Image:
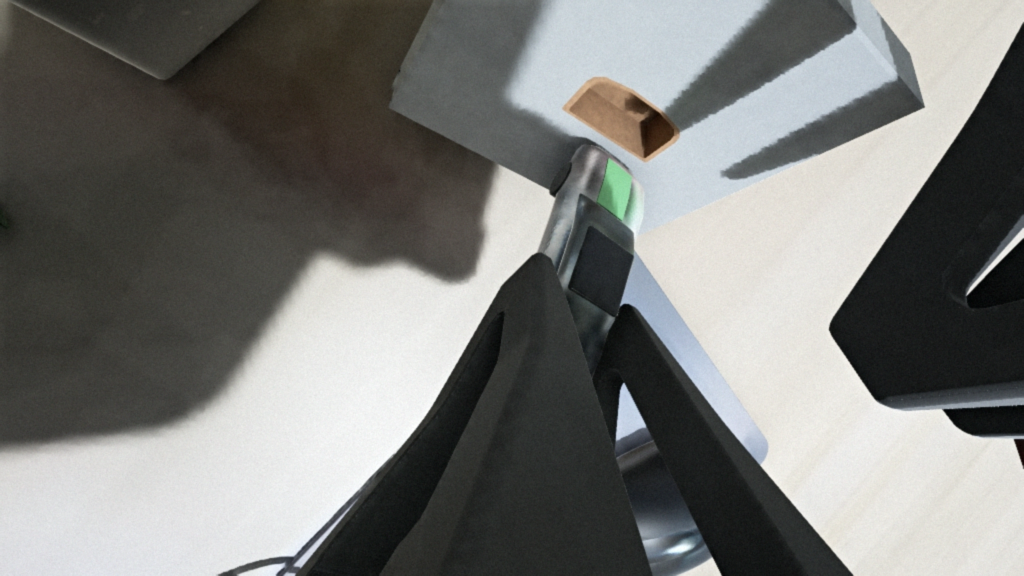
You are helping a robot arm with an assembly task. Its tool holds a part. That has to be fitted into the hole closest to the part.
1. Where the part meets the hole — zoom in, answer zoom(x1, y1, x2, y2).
zoom(470, 30, 830, 390)
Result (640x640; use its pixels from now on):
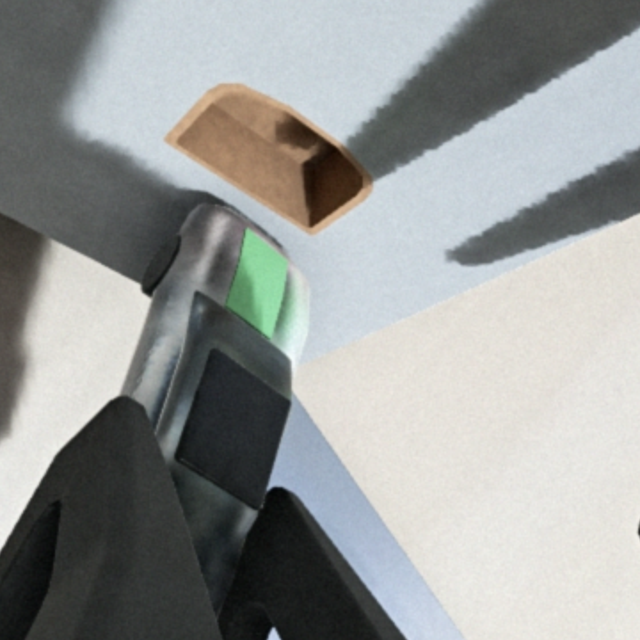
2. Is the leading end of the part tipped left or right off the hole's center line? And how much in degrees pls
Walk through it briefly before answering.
Leading end at [254, 237]
30 mm back along its center line: [195, 414]
If it were straight, that would be at [242, 425]
The difference has a component of 47.4 px left
At about 7.77 px/mm, that's 47.4 / 7.77 = 6.1 mm
Its back end leans asin(6.1 / 30) = 12° that way, so its leading end points right
=> right, 12°
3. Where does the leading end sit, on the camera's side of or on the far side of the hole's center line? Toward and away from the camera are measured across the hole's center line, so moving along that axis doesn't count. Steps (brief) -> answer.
Leading end at [254, 237], hole at [278, 161]
Gap along the axis ≈ 1.4 mm
Pushed straight in, it lands at [254, 229]
Its miss has a component of 68.0 px away from the camera
Scale that way ≈ 5.05 px/mm
Offset = 68.0 / 5.05 = 13.5 mm
=> far side
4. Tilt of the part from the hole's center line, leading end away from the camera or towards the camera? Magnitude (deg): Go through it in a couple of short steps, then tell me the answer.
If it were straight, the part would be seen about 52° from end-on
It's seen about 50° from end-on
Its back end leans 52 - 50 = 2° towards the camera, so its leading end points away from the camera
=> away, 2°
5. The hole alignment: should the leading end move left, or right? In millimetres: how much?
right, 2.7 mm
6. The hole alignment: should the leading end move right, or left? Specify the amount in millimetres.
right, 2.7 mm
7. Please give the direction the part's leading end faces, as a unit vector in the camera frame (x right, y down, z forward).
[0.34, -0.87, 0.35]
